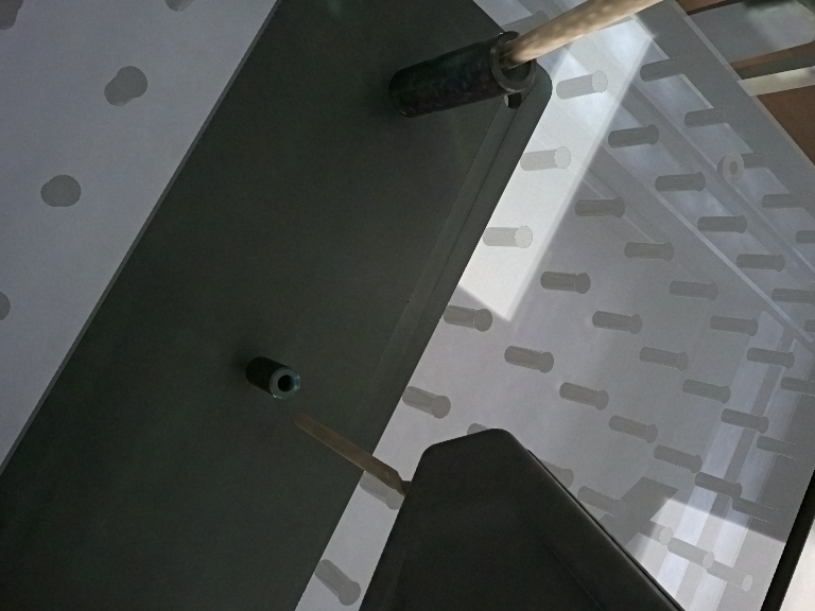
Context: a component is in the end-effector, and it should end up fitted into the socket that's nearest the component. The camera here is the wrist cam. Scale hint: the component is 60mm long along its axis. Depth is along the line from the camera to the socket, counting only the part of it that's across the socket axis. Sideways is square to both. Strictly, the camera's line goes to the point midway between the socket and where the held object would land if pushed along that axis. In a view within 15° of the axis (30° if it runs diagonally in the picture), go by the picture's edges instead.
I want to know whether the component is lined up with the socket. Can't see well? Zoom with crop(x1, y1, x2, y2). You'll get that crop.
crop(180, 280, 400, 500)
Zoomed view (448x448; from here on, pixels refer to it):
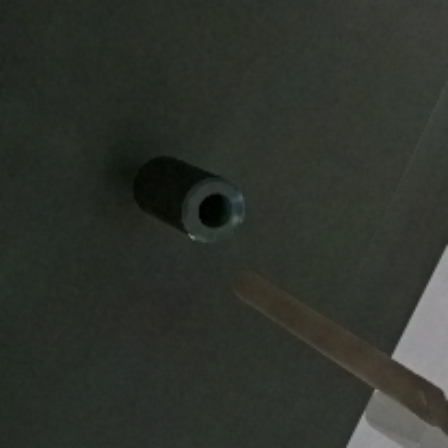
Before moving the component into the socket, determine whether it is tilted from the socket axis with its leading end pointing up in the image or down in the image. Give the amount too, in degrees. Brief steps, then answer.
Leading end at [244, 283]
30 mm back along its center line: [424, 400]
If it were straight, that would be at [425, 383]
The difference has a component of 16.1 px down in the image
At about 15.88 px/mm, that's 16.1 / 15.88 = 1.0 mm
Its tail end leans asin(1.0 / 30) = 2° that way, so its leading end points up in the image
Answer: up, 2°
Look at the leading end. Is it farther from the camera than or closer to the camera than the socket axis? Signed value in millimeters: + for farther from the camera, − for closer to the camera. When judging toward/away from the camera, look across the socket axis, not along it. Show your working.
Leading end at [244, 283], socket at [215, 211]
Gap along the axis ≈ 23.3 mm
Pushed straight in, it lands at [147, 230]
Its miss has a component of 50.7 px closer to the camera
Scale that way ≈ 9.75 px/mm
Offset = 50.7 / 9.75 = 5.2 mm
Answer: -5.2
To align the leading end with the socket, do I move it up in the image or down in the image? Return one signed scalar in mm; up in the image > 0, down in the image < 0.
4.4
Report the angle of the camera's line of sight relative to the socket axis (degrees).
24°
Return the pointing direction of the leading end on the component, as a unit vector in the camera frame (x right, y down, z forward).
[-0.51, -0.12, 0.85]
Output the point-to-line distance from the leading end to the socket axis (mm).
6.8 mm
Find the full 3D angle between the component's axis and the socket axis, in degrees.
2°
